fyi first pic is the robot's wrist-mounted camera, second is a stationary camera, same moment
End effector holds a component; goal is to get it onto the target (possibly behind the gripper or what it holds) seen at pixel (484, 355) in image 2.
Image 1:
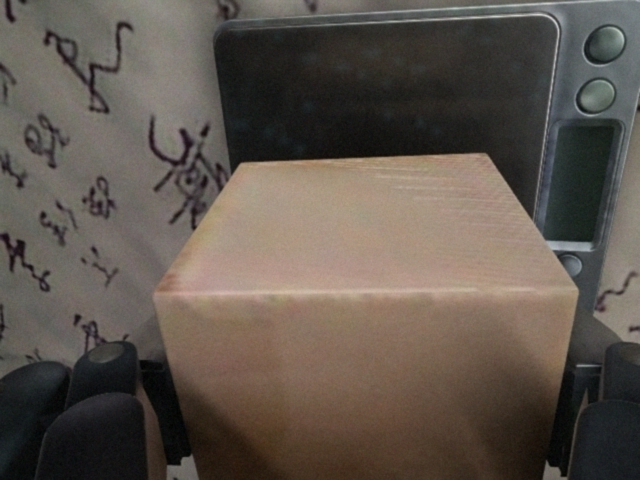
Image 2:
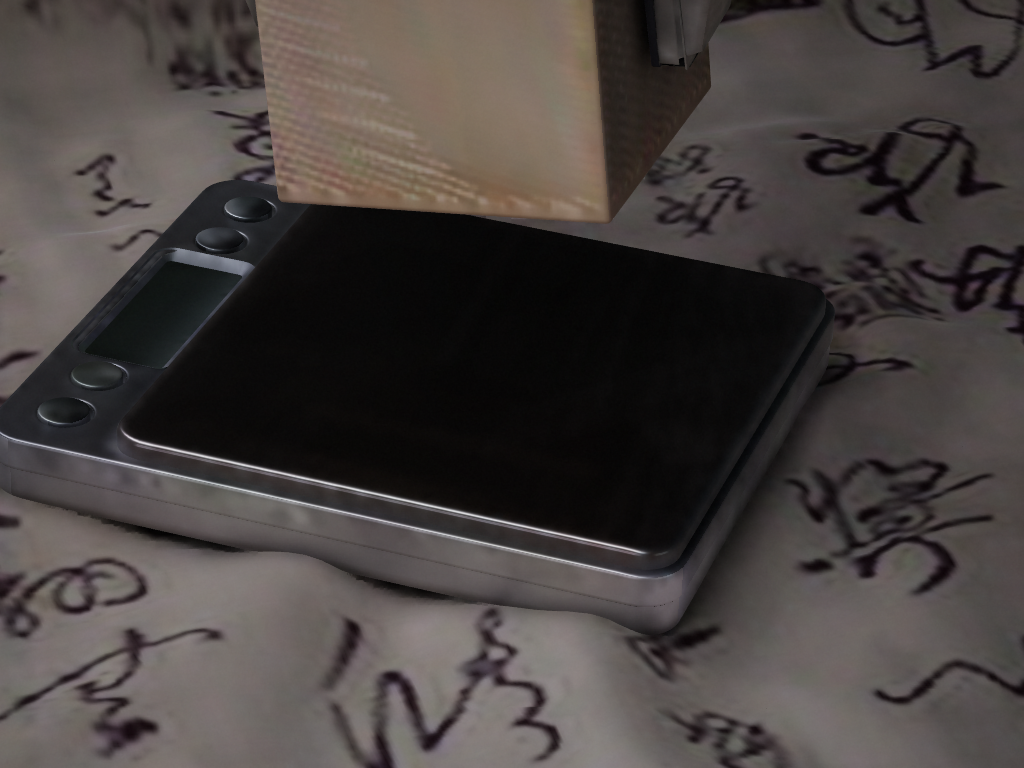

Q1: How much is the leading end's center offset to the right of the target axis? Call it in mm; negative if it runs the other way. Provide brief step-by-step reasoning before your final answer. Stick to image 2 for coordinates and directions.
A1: Leading end at [499, 145], target at [484, 355]
Gap along the axis ≈ 37.8 mm
Pushed straight on, it lands at [490, 335]
Its miss has a component of 4.1 px right
Scale that way ≈ 5.64 px/mm
Offset = 4.1 / 5.64 = 0.7 mm
Answer: 0.7

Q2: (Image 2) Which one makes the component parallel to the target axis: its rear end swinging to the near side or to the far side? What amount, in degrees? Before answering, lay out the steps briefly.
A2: If it were straight, the component would be seen about 63° from end-on
It's seen about 67° from end-on
Its rear end leans 67 - 63 = 4° to the far side, so its leading end points to the near side
Answer: 4° to the near side

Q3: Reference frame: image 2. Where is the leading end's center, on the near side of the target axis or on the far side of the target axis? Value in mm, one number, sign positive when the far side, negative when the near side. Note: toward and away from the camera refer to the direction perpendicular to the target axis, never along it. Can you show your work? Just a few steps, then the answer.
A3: Image 2: leading end at [499, 145], target at [484, 355]
Image 1: leading end at [363, 263], target at [375, 187]
Let g be the gap along the axis, d the offset away from image 2's camera, and s the offset to the right in image 2
s ≈ 0.7 mm
In image 2 it looks 36.5 mm out along the axis: 0.87 g + 0.49 d = 36.5
In image 1 it looks 4.0 mm across the axis (right is positive): 0.61 d - 0.79 s = 4.0
Solving: g = 37.8 mm, d = 7.5 mm
Answer: 7.5

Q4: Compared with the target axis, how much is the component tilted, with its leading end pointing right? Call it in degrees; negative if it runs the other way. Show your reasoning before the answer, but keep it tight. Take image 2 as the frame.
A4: Leading end at [499, 145]
20 mm back along its center line: [489, 37]
If it were straight, that would be at [504, 40]
The difference has a component of 15.0 px left
At about 5.85 px/mm, that's 15.0 / 5.85 = 2.6 mm
Its rear end leans asin(2.6 / 20) = 7° that way, so its leading end points right
Answer: 7

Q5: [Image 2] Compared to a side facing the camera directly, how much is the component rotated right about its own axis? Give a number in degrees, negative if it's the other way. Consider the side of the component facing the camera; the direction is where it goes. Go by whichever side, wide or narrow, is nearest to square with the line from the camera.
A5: -21

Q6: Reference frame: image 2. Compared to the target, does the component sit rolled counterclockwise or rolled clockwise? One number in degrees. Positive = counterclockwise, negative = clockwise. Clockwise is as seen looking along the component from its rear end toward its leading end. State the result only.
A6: 0
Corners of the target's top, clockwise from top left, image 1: [208, 28], [565, 8], [521, 327], [249, 306]
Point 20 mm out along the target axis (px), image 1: [366, 211]
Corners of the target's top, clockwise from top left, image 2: [325, 181], [835, 285], [671, 558], [105, 431]
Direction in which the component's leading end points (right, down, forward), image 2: [0.08, 0.89, 0.44]
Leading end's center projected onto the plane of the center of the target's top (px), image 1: [380, 208]
